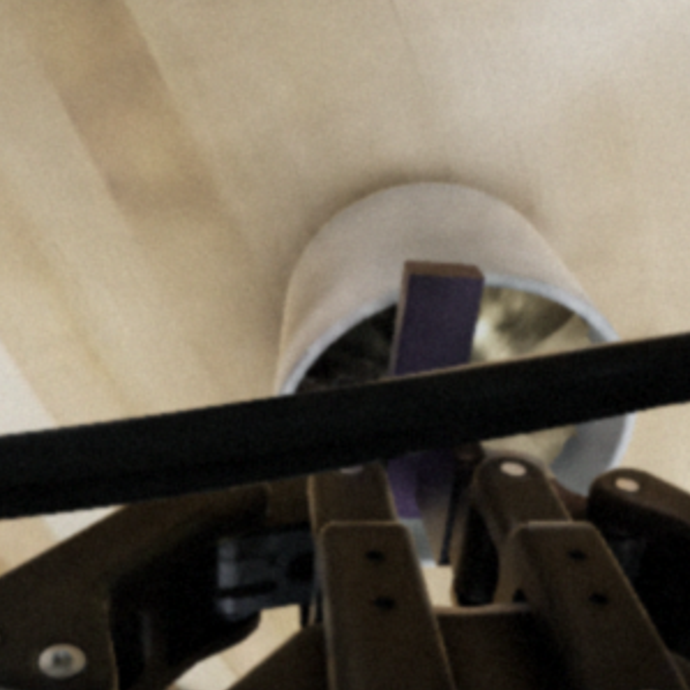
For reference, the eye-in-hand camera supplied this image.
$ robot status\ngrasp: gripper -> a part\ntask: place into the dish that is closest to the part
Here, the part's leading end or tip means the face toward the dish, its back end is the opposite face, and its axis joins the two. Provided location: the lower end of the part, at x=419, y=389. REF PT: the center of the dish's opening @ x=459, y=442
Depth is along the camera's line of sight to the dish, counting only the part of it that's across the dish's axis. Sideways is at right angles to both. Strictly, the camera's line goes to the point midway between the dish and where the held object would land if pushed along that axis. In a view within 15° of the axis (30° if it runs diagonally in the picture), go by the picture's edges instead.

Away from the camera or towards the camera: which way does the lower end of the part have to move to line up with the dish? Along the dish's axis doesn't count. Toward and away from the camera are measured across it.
away
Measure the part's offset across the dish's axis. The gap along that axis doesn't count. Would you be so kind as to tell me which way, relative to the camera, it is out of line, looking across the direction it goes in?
Toward the camera
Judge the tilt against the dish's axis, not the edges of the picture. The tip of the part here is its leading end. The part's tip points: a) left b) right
a
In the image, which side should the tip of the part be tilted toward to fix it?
Right
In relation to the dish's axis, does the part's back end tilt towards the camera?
yes
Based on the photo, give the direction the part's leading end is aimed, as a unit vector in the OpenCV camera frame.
[0.09, -0.37, 0.93]
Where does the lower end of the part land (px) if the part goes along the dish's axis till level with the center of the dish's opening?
x=415, y=373
